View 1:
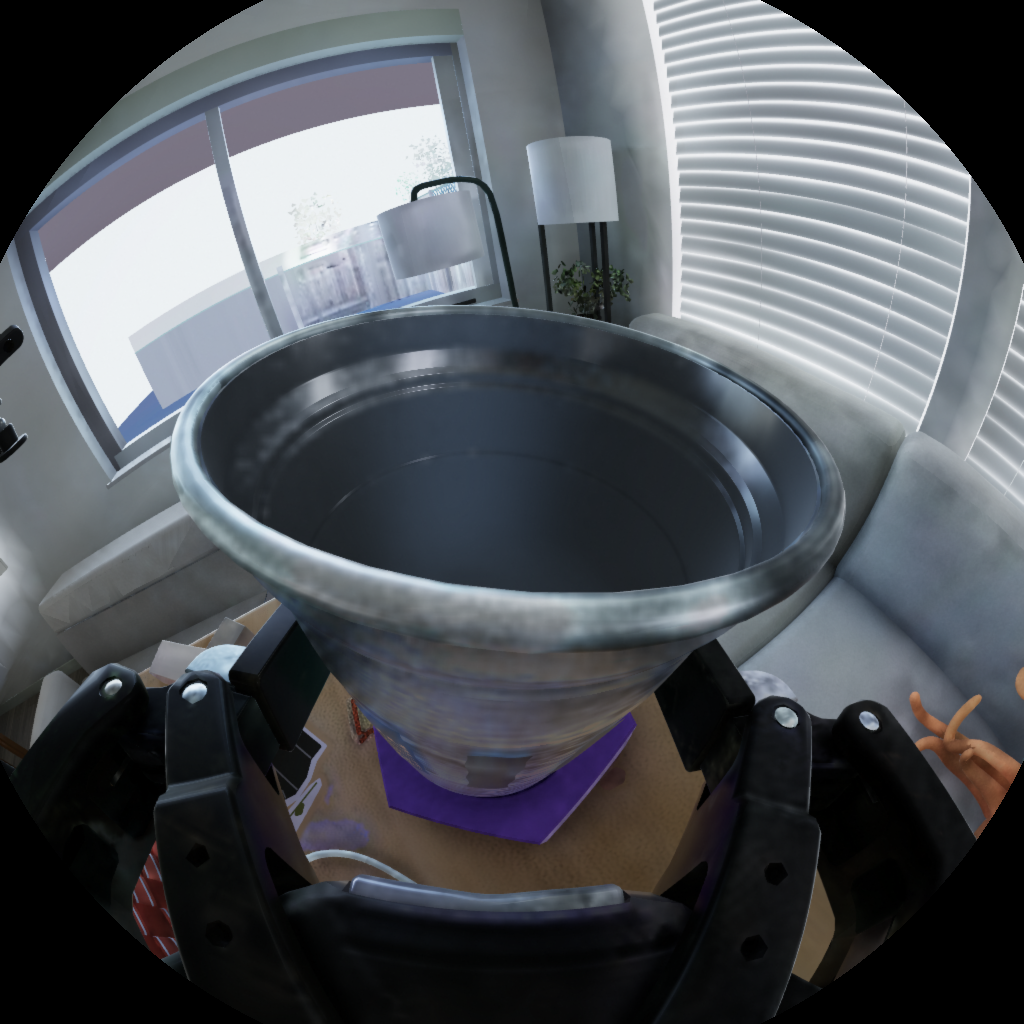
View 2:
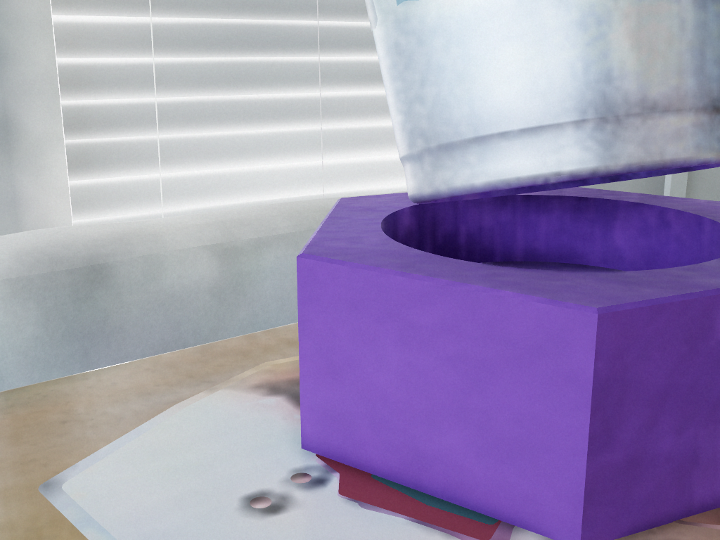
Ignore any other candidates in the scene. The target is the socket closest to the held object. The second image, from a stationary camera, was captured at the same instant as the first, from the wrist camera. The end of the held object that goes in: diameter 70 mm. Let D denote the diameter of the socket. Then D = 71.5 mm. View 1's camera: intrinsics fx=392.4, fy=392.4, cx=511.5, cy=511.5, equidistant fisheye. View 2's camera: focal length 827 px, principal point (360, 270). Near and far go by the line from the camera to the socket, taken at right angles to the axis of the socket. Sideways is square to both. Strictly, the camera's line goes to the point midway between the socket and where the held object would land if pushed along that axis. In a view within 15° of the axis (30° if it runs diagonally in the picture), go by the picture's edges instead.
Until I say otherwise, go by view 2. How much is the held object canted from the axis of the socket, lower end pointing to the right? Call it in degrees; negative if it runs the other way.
+10

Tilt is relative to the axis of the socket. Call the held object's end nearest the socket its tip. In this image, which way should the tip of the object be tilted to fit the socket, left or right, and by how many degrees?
Left, 10 degrees

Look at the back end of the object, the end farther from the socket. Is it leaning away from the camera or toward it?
Away

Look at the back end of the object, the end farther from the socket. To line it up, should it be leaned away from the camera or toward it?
Toward it
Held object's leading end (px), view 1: (483, 710)
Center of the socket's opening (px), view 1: (489, 709)
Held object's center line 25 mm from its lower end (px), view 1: (486, 680)
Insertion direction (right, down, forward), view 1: [0.14, 0.72, 0.68]
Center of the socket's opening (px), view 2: (552, 225)
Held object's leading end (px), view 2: (571, 184)
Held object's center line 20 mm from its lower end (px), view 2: (560, 87)
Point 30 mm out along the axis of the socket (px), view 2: (561, 78)
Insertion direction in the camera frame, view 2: [0.00, 0.96, 0.27]
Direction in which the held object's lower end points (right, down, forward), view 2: [0.12, 0.99, 0.05]
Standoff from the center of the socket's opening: 8.6 mm
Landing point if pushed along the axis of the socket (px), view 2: (568, 225)
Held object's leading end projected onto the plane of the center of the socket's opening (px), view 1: (487, 717)
